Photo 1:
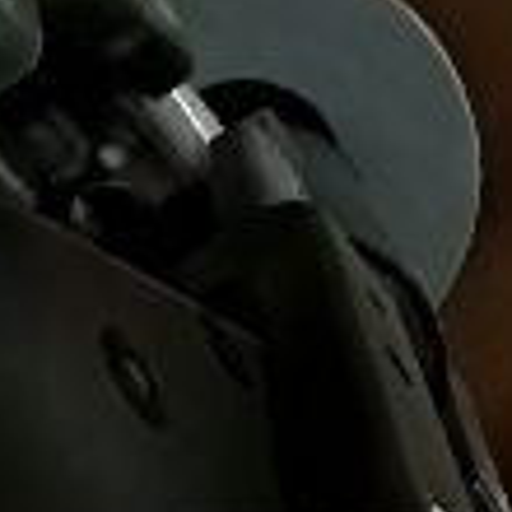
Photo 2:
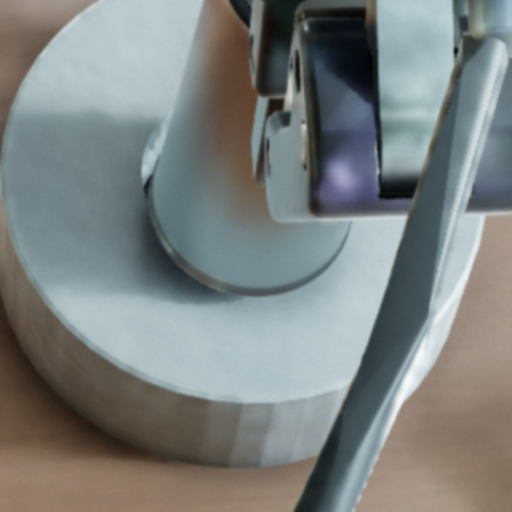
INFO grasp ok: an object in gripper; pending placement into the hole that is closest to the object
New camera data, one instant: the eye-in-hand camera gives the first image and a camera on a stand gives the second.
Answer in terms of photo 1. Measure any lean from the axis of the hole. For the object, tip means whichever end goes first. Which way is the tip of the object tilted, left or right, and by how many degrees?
Left, 2.6 degrees
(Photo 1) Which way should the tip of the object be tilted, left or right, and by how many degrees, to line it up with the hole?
Right, 2.6 degrees
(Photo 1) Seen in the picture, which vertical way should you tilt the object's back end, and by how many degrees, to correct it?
Down, 1.8°
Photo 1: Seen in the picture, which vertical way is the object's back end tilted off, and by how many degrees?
Up, 1.8°
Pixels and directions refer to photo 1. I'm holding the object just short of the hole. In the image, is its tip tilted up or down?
Down
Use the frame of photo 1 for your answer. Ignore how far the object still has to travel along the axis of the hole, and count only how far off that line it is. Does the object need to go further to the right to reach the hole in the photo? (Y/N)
N
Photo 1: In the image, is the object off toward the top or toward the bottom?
Bottom
